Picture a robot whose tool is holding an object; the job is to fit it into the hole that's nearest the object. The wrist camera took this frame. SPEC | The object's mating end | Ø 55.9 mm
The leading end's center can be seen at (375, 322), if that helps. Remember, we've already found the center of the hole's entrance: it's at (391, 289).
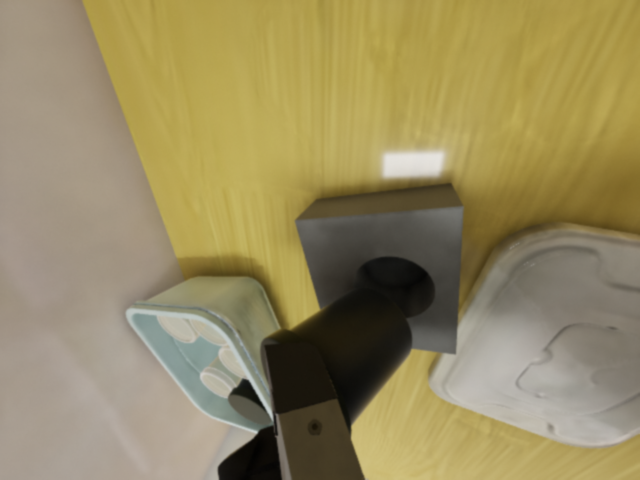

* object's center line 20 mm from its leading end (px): (358, 338)
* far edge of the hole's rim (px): (387, 317)
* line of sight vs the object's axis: 49.4 deg
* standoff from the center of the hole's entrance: 19.1 mm
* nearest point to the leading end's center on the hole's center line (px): (389, 308)
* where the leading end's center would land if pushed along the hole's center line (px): (378, 303)
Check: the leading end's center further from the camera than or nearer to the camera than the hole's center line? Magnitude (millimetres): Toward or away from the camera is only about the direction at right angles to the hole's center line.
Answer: 16.3 mm further
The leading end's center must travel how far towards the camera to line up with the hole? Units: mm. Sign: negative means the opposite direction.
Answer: 16.3
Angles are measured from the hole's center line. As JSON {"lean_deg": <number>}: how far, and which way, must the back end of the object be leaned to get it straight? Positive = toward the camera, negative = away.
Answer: {"lean_deg": -6.3}
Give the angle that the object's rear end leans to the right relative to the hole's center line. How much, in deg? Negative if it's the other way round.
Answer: -27.5
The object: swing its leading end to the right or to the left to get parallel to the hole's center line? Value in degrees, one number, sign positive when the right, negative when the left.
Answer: -27.5
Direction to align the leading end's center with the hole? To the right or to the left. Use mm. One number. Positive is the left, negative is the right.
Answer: -7.8
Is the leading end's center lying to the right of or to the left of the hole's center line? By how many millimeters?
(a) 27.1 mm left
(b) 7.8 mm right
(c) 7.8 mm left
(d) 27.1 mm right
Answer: c
